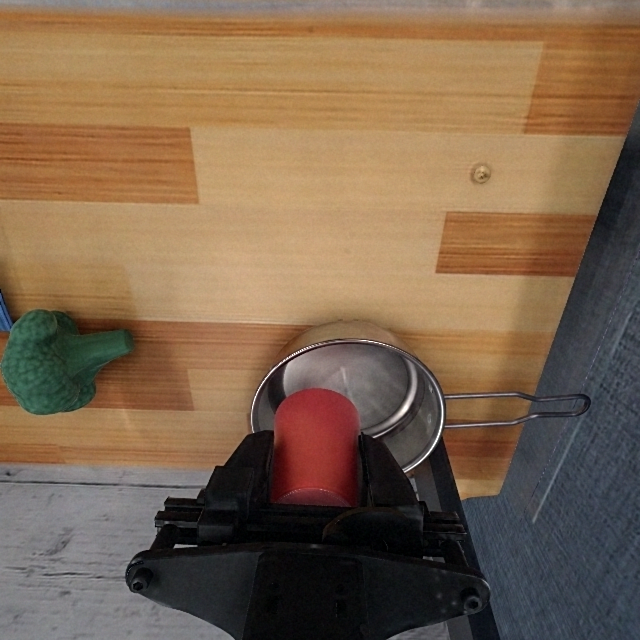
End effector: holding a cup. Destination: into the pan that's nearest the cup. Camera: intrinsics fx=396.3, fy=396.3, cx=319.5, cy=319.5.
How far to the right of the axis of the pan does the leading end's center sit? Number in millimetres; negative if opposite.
-14.9
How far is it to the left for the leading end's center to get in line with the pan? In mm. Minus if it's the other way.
-14.9
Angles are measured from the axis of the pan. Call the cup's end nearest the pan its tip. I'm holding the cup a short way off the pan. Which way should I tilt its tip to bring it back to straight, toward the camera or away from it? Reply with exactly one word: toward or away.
toward
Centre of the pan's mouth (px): (347, 420)
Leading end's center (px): (317, 422)
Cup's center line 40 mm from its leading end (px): (314, 490)
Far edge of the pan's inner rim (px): (346, 482)
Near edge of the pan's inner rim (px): (348, 344)
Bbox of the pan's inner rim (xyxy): [257, 344, 438, 481]
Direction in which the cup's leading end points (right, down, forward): [0.03, -0.45, 0.90]
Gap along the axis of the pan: 1.7 mm
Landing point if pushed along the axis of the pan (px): (317, 420)
